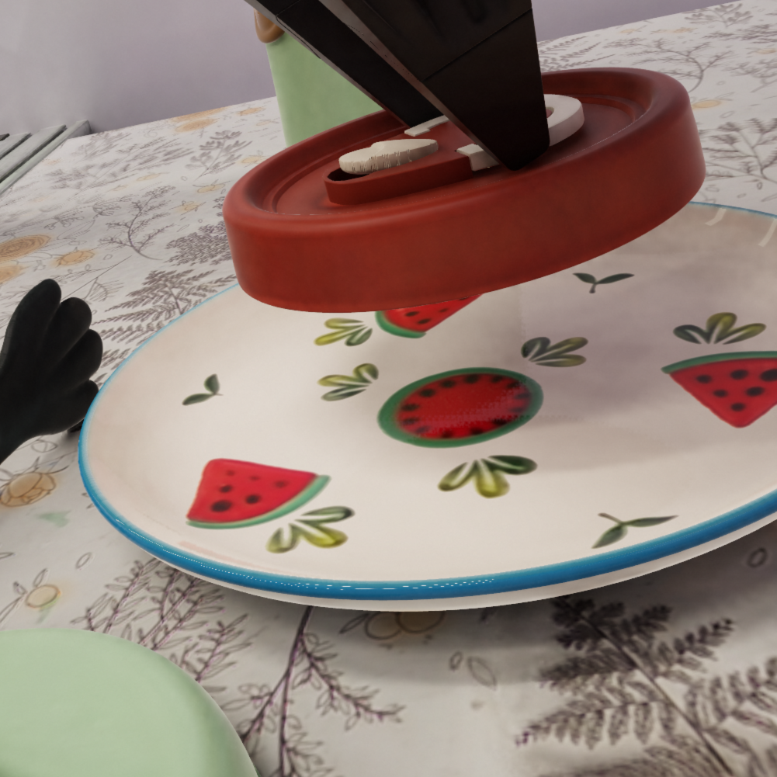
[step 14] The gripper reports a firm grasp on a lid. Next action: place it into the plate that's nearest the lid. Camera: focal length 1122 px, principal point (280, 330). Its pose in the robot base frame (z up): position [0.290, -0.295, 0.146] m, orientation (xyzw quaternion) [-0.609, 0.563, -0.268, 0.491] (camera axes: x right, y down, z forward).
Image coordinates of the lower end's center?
(460, 213)

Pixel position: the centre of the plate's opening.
(465, 338)

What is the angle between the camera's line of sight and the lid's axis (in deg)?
73

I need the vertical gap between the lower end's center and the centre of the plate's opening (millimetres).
30.6

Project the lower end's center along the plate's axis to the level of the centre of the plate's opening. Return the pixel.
(479, 322)

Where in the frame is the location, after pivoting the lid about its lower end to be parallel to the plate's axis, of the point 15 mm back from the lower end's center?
(450, 156)

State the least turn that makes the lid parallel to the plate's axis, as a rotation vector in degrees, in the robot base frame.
[3, -1, 0]

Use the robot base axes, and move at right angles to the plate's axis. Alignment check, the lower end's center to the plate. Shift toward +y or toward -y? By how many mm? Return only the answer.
2.9 mm +y

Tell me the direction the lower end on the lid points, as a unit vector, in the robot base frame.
[-0.01, -0.05, -1.00]

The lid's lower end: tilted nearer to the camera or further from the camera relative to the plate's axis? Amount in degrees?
1° nearer

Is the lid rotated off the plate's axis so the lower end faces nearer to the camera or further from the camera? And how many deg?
1° nearer

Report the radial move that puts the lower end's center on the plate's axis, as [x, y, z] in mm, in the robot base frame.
[-9.0, 2.9, 0.0]

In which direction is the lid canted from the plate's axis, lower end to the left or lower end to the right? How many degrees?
3° right

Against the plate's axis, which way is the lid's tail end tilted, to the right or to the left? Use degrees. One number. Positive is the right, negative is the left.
-3

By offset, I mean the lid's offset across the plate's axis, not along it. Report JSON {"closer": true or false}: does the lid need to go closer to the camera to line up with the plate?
{"closer": true}

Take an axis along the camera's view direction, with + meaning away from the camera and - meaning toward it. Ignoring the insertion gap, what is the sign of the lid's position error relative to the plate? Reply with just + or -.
+
